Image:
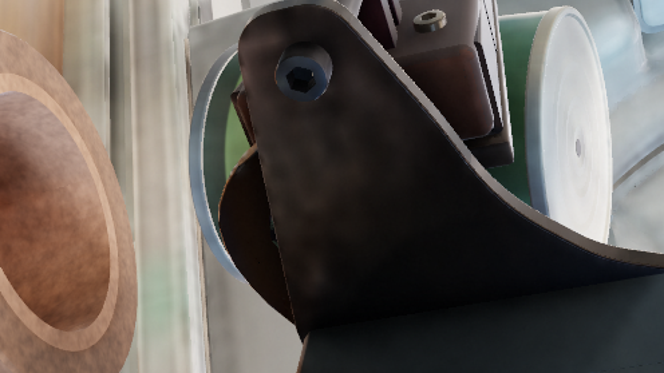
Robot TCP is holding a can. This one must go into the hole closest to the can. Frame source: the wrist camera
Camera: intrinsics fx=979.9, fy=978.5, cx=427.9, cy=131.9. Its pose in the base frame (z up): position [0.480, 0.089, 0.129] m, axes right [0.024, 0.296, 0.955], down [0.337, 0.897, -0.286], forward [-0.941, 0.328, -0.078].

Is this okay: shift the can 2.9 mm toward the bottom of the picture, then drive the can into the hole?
Not yet. That move goes the wrong way. Tilt the can's rear end 11.7° toward the top of the picture and 19.2° away from the viewer, pivoting on its leading end. Shift the can 2.9 mm toward the top of the picture. Then guide it straight in.
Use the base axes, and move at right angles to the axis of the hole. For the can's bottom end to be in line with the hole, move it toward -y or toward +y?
-y
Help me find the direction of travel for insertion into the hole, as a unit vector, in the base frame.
[0.00, 0.00, -1.00]
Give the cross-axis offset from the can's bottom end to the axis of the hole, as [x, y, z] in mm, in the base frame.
[-1.3, -2.7, 0.0]
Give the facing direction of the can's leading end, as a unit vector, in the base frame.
[-0.37, -0.10, -0.92]
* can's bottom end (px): (262, 162)
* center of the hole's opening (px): (49, 210)
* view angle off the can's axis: 57.5°
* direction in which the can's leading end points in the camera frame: [-0.92, 0.05, 0.39]
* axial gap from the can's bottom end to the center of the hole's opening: 40.0 mm
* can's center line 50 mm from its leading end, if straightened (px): (535, 80)
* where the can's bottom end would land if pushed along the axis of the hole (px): (53, 225)
